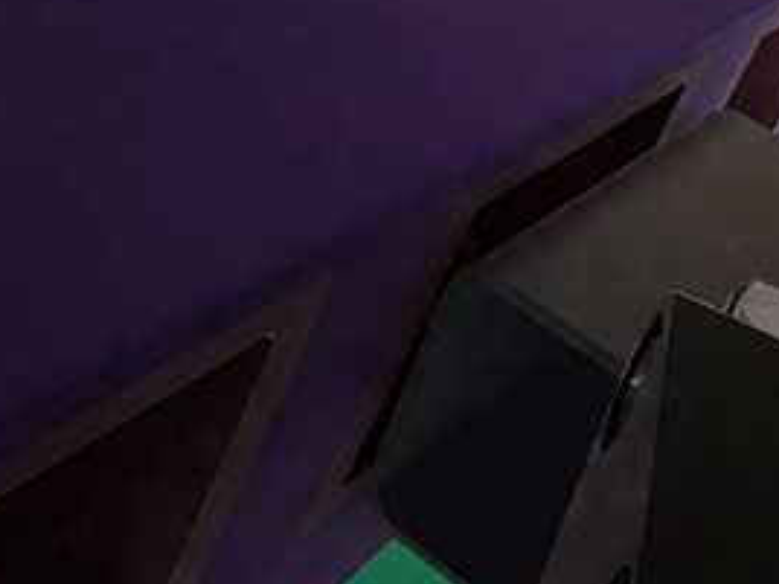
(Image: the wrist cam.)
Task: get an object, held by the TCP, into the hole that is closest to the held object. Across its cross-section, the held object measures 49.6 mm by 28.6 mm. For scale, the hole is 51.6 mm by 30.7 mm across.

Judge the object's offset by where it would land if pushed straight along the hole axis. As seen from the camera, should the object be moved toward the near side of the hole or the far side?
far
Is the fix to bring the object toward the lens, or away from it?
Away from the lens, 5 mm.
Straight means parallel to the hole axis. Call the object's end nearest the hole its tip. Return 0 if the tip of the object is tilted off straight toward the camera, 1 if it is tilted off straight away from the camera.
1
